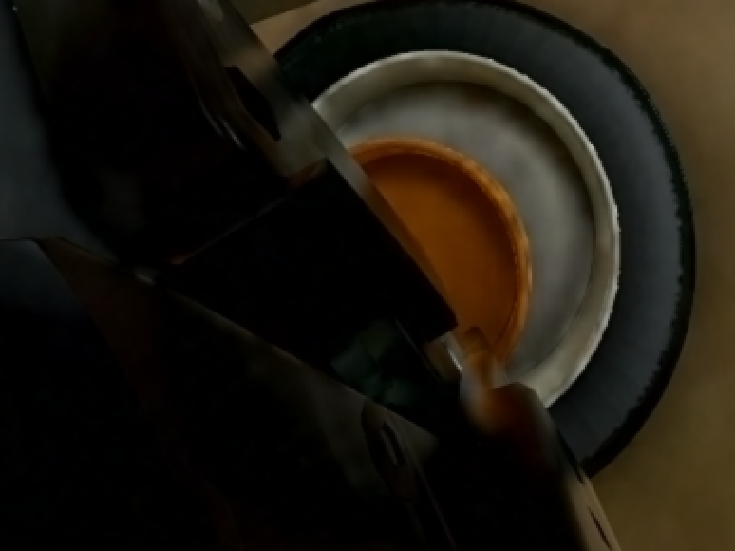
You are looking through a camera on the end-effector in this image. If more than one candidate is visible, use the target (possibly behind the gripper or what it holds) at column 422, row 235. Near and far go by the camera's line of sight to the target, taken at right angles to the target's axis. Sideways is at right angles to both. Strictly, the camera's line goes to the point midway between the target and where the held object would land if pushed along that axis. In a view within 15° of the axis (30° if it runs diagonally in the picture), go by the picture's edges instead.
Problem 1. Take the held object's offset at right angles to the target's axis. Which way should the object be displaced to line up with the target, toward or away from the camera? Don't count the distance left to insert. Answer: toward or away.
toward
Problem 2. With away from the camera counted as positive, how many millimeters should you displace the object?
-4 mm
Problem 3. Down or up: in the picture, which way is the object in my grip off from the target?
down
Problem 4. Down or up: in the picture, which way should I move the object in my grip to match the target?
up
